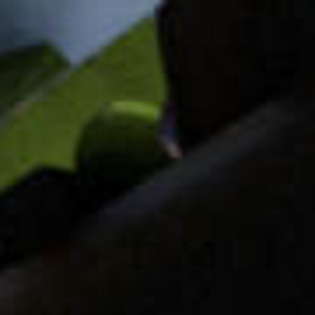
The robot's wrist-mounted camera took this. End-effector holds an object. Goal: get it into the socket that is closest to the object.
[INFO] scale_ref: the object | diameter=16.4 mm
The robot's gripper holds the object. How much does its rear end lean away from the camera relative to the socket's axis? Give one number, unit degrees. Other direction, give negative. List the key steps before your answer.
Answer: If it were straight, the object would be seen about 38° from end-on
It's seen about 60° from end-on
Its rear end leans 60 - 38 = 22° farther from the camera, so its leading end points closer to the camera
Answer: 22
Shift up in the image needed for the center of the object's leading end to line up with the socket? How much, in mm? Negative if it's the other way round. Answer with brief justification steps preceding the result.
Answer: Leading end at x=171, y=137, socket at x=132, y=159
Gap along the axis ≈ 12.4 mm
Pushed straight in, it lands at x=131, y=161
Its miss has a component of 0.9 px down in the image
Scale that way ≈ 5.42 px/mm
Offset = 0.9 / 5.42 = 0.2 mm
Answer: 0.2
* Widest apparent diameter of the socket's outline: 121 px
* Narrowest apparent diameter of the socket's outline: 111 px
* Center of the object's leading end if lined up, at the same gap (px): x=172, y=135
